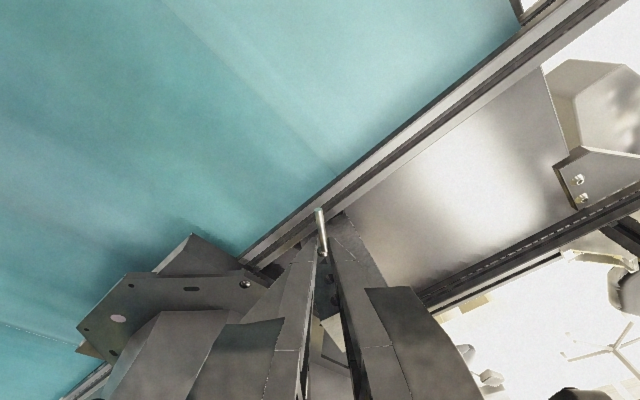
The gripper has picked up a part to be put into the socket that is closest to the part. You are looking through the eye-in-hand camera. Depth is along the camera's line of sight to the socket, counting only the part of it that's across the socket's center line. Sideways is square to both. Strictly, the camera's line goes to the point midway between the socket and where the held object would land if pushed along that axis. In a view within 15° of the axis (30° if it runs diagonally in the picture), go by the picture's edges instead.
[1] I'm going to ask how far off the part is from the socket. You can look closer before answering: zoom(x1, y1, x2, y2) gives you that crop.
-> zoom(260, 210, 360, 310)
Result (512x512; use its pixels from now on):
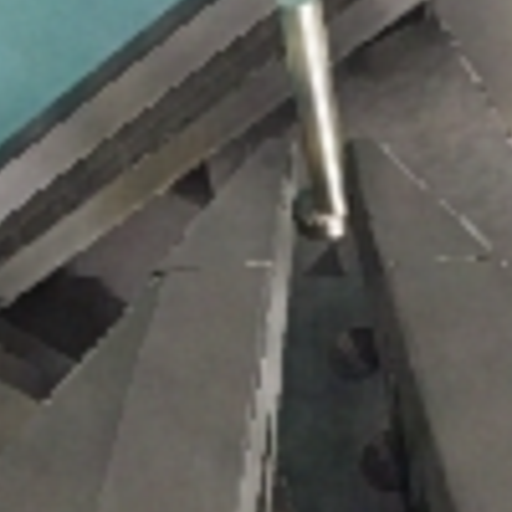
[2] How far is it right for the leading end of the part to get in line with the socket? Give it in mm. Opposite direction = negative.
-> -4.3
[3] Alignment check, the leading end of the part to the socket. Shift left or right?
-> Left
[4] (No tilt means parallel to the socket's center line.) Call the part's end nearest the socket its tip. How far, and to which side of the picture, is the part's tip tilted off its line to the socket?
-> 15.5° to the left
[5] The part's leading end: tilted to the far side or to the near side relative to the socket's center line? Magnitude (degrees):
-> Near side, 3.5°
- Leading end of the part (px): (325, 221)
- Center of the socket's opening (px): (356, 354)
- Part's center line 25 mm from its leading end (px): (290, 23)
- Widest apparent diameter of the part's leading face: 63 px
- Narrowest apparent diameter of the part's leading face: 39 px
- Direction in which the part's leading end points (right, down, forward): [0.14, 0.89, 0.44]
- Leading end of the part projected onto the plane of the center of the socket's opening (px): (391, 340)
